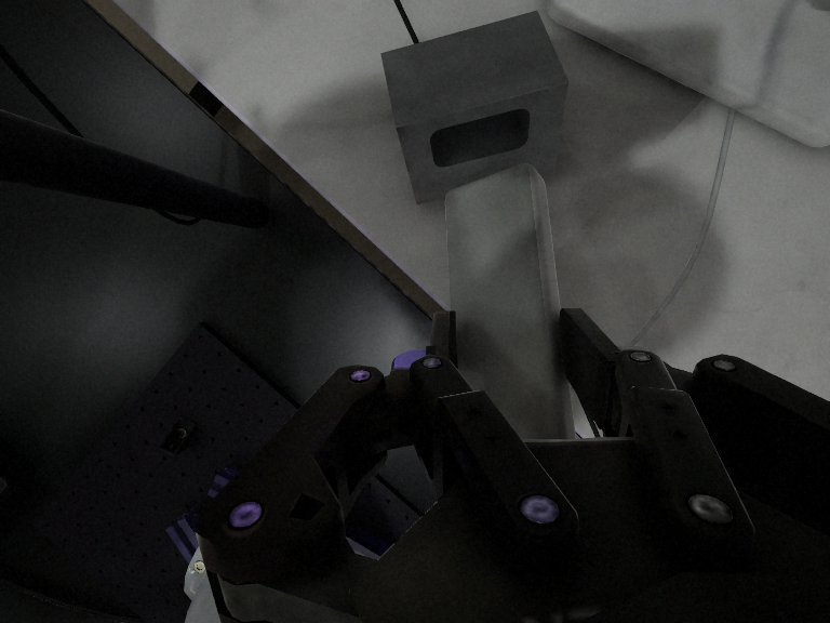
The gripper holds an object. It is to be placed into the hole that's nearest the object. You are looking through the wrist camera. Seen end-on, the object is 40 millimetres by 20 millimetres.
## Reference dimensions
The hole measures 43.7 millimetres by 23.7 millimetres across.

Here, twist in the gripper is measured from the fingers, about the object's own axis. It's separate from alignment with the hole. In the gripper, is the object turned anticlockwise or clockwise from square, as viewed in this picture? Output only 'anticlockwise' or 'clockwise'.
anticlockwise

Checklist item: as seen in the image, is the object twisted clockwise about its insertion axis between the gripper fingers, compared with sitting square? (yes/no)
No

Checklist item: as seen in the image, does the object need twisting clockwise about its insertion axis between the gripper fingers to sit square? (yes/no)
Yes

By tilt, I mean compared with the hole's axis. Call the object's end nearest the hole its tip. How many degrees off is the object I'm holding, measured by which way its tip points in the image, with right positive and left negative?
10°

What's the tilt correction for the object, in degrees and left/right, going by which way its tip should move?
10° left

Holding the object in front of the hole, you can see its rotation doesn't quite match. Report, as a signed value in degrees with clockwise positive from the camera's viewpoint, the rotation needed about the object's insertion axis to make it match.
+26 degrees

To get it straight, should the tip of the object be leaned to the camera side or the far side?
Lean it 5° to the far side.
